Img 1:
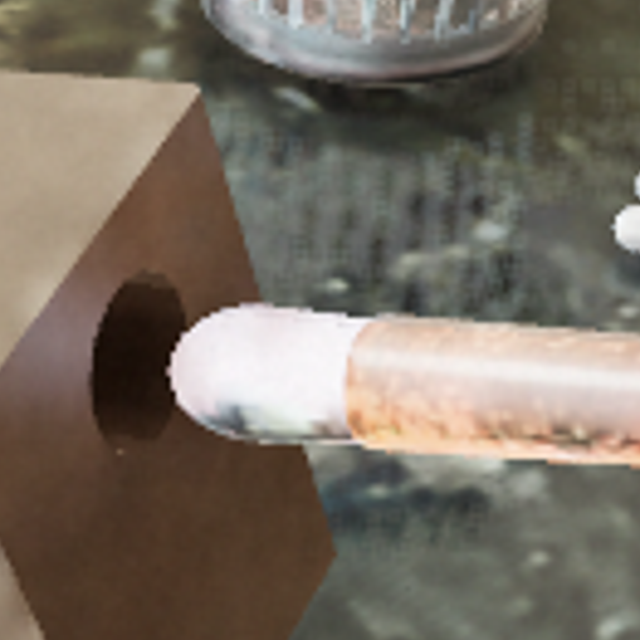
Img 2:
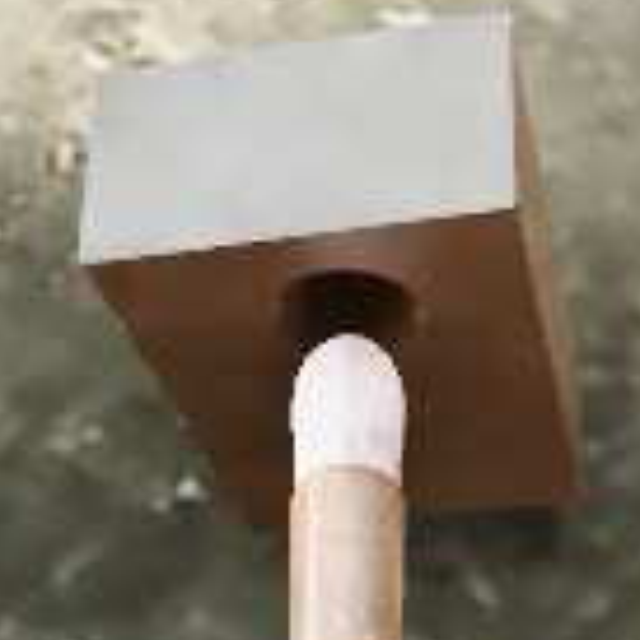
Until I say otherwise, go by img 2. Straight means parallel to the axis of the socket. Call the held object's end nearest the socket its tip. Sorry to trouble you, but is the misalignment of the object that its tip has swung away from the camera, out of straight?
Yes
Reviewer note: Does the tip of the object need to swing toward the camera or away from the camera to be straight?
The tip needs to swing 4° toward the camera.
